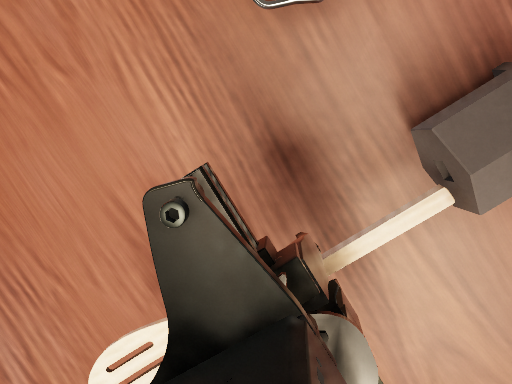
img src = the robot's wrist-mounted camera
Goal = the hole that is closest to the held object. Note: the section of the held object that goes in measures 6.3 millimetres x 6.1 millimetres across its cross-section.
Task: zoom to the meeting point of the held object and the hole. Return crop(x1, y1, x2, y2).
crop(340, 140, 480, 280)
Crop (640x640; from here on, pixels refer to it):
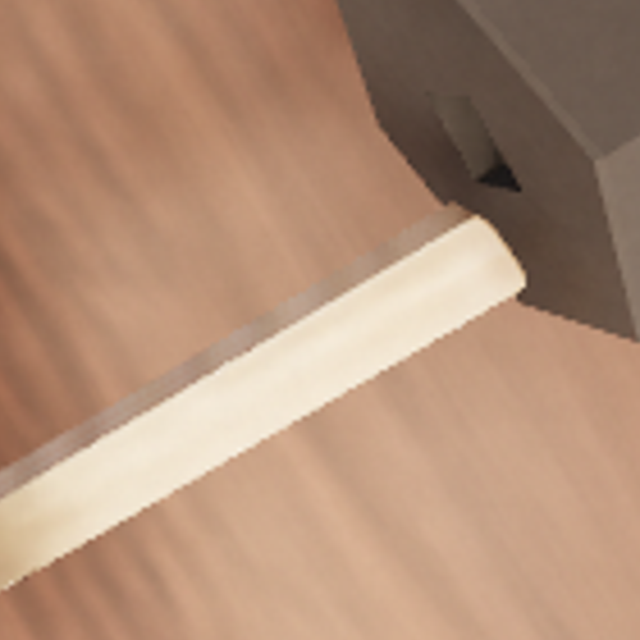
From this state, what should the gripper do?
Tilt the held object's back end 6 deg toward the camera, pivoting on its leading end. Shift the held object 6.6 mm up in the image. Then slide it straight in.
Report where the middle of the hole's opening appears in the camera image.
x=473, y=141
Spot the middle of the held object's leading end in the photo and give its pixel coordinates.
x=495, y=239
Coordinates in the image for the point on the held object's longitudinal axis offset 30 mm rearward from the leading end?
x=124, y=460
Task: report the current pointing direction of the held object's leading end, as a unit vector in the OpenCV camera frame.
[0.83, -0.53, -0.15]
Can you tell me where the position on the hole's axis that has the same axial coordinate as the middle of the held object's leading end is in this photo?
x=439, y=161
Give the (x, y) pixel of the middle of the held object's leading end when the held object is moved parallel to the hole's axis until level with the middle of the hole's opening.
x=529, y=218
